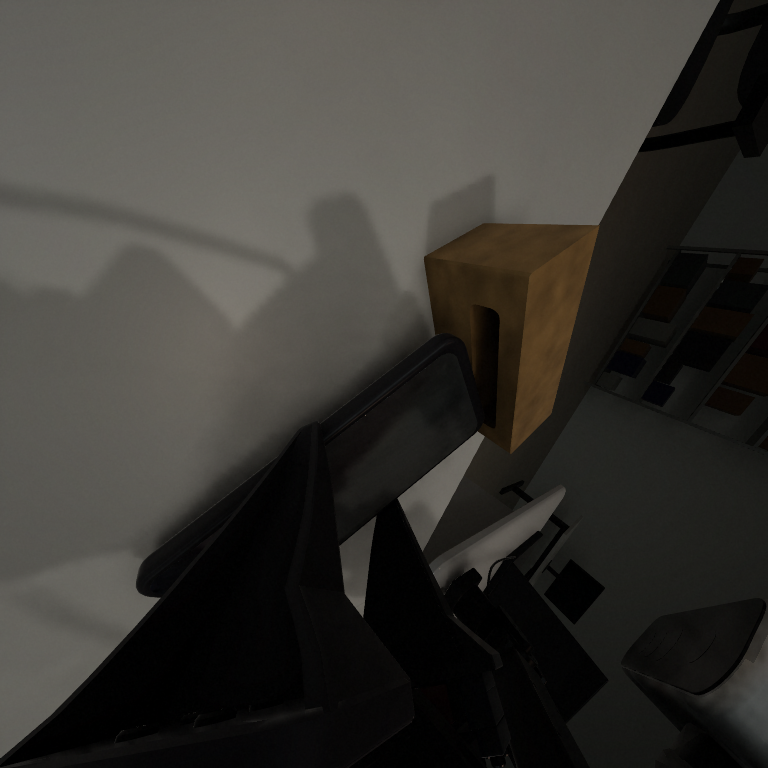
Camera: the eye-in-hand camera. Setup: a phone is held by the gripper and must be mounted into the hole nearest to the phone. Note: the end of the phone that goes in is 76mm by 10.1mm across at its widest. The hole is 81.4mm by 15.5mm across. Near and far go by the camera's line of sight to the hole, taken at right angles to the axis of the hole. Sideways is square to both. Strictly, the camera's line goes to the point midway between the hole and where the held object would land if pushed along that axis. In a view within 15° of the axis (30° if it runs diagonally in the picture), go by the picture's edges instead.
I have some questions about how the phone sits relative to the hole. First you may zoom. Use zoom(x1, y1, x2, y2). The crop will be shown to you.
zoom(220, 270, 600, 650)
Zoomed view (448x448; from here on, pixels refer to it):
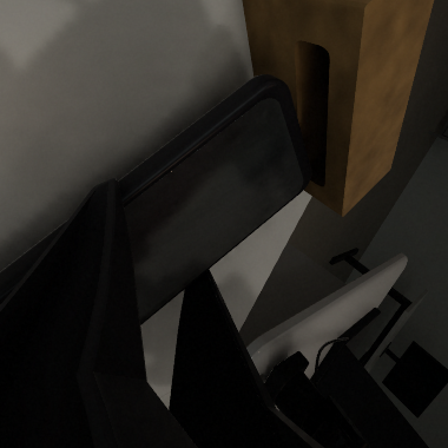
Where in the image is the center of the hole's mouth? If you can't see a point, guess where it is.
(311, 125)
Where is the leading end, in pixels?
(297, 130)
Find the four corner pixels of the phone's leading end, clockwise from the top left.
(273, 72), (290, 80), (315, 175), (302, 165)
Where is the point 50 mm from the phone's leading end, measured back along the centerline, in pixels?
(208, 202)
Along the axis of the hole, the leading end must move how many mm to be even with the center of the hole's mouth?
6.9 mm
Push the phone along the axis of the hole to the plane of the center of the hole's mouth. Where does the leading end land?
(307, 122)
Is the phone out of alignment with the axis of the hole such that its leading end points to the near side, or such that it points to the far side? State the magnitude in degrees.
near side, 12.2 degrees
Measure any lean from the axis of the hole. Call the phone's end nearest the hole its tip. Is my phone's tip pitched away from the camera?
No.
